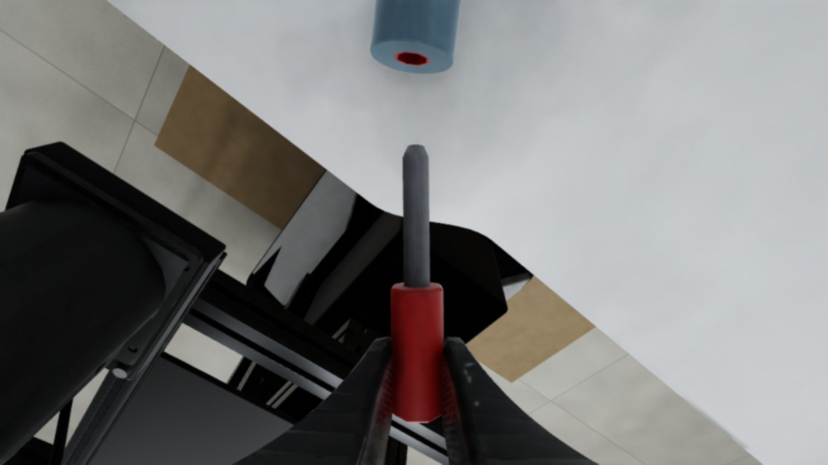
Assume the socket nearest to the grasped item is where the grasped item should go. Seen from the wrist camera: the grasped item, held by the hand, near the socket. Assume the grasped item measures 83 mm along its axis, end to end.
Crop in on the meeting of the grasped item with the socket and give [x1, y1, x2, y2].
[270, 0, 550, 280]
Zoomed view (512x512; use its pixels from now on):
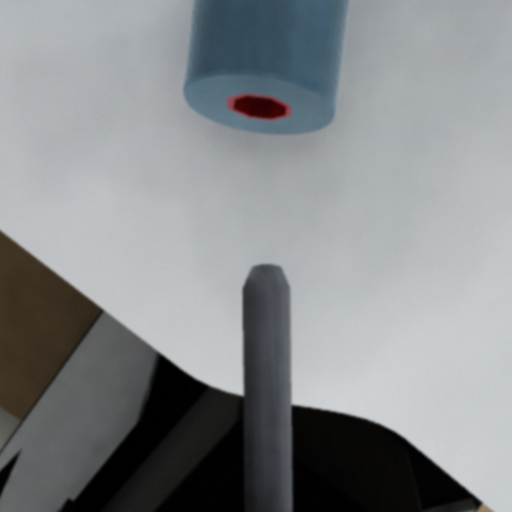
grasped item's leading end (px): [266, 266]
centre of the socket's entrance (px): [259, 107]
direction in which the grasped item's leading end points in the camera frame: [-0.01, -1.00, -0.03]
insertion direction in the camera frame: [0.12, -0.99, -0.10]
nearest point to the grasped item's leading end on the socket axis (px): [241, 263]
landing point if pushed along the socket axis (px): [285, 111]
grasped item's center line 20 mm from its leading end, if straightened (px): [252, 384]
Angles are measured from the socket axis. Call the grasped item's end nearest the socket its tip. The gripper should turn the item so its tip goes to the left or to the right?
So the tip goes to the right.
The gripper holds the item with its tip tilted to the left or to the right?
The tip is tilted to the left.
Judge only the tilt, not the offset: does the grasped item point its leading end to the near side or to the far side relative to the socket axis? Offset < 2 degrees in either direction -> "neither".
far side
